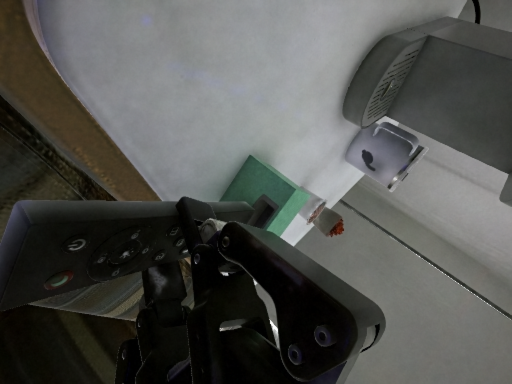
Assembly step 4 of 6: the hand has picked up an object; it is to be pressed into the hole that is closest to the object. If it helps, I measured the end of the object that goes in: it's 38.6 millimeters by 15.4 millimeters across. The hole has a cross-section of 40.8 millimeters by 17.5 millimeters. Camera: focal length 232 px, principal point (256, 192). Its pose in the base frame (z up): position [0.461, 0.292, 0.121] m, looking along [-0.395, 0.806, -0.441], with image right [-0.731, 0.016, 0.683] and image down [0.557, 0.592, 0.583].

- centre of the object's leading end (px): (239, 221)
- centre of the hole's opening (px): (254, 221)
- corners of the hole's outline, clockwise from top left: (260, 197), (274, 209), (248, 245), (235, 232)
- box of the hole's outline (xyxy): [235, 197, 274, 245]
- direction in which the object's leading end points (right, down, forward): [0.46, 0.04, 0.89]
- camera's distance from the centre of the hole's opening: 20.8 cm
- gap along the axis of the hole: 2.0 mm
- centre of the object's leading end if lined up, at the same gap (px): (253, 221)
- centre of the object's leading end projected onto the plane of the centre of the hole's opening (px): (240, 221)

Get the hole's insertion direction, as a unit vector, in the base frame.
[-0.62, 0.78, 0.00]

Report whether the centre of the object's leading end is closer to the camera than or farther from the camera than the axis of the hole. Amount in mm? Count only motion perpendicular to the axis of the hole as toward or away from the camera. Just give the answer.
farther, 14.9 mm

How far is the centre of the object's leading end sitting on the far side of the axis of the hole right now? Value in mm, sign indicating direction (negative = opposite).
14.9

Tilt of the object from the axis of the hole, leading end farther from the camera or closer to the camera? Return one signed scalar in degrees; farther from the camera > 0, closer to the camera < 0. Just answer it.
1

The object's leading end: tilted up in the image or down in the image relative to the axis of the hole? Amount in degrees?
up, 4 degrees

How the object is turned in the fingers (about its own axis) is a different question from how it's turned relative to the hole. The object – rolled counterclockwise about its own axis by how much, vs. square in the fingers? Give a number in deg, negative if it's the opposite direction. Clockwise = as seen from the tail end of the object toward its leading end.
9

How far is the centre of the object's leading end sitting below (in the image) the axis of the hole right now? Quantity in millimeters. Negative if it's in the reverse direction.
0.6

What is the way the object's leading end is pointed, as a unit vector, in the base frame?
[-0.66, 0.75, -0.06]
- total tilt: 4 degrees
